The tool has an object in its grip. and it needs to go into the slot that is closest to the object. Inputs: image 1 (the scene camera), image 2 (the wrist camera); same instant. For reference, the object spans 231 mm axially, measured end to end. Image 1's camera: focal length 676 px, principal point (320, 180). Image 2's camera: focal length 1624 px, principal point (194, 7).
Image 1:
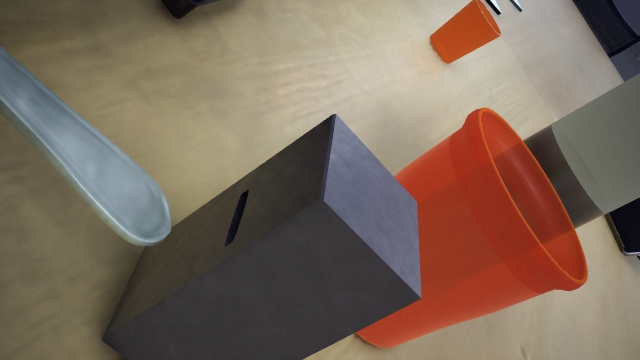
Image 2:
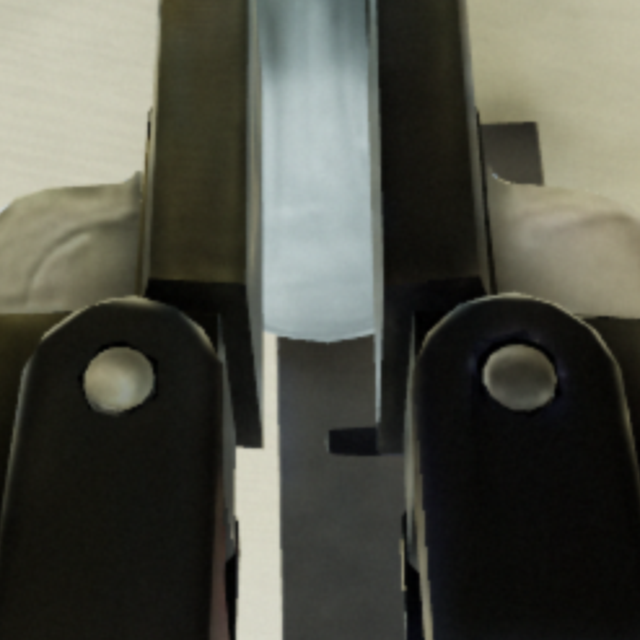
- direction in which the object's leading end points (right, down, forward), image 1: [0.60, 0.69, 0.40]
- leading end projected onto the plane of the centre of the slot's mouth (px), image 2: (328, 363)
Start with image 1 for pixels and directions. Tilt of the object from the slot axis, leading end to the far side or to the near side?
far side
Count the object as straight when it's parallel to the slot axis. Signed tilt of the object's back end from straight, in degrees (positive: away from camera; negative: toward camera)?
-1.5°
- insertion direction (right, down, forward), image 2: [0.09, 0.54, 0.83]
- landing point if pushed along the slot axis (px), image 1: (199, 262)
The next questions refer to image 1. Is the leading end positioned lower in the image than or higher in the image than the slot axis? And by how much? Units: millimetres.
14 mm lower
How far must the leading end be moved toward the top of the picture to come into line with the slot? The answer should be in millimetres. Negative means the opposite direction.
14
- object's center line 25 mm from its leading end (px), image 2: (323, 258)
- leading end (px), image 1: (166, 234)
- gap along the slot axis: 11 mm
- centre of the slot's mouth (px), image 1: (237, 216)
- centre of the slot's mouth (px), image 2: (410, 440)
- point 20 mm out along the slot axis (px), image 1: (178, 162)
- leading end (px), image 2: (326, 332)
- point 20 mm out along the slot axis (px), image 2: (414, 384)
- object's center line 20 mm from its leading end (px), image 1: (104, 175)
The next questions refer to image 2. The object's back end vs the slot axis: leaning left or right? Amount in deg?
0.7 degrees right
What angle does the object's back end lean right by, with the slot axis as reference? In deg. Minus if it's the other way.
0.7
